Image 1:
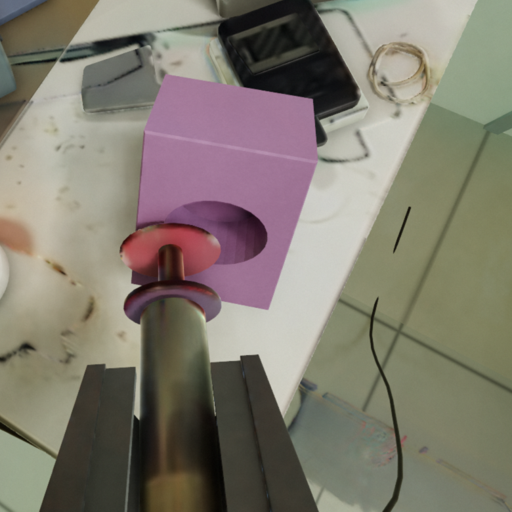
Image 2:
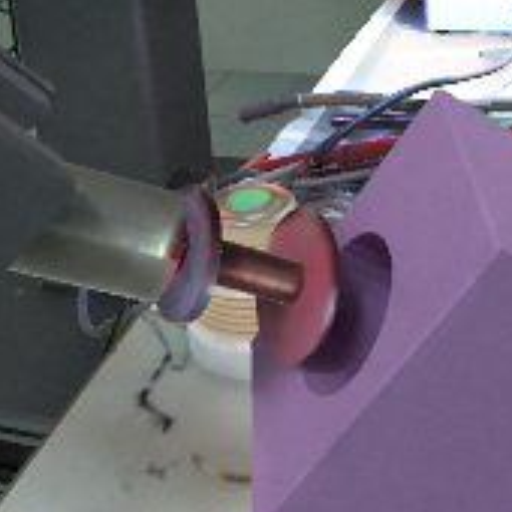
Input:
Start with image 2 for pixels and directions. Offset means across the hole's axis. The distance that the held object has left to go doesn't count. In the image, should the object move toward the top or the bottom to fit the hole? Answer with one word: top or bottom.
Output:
bottom
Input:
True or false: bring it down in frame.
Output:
True
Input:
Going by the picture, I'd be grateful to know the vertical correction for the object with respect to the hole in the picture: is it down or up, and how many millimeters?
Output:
Down, 1.2 mm
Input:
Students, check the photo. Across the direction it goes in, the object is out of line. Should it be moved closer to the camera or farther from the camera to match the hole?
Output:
Closer
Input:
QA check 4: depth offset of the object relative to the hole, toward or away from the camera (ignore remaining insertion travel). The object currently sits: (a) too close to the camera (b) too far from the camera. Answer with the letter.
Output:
b
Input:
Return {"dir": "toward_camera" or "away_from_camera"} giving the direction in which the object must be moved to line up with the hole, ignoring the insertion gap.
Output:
{"dir": "toward_camera"}
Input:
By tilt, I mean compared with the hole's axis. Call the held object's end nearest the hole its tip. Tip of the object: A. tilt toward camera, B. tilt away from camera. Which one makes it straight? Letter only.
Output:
A
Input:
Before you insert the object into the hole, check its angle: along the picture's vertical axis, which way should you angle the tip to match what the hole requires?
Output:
Down
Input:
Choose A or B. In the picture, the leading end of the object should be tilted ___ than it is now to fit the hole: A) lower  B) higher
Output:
A
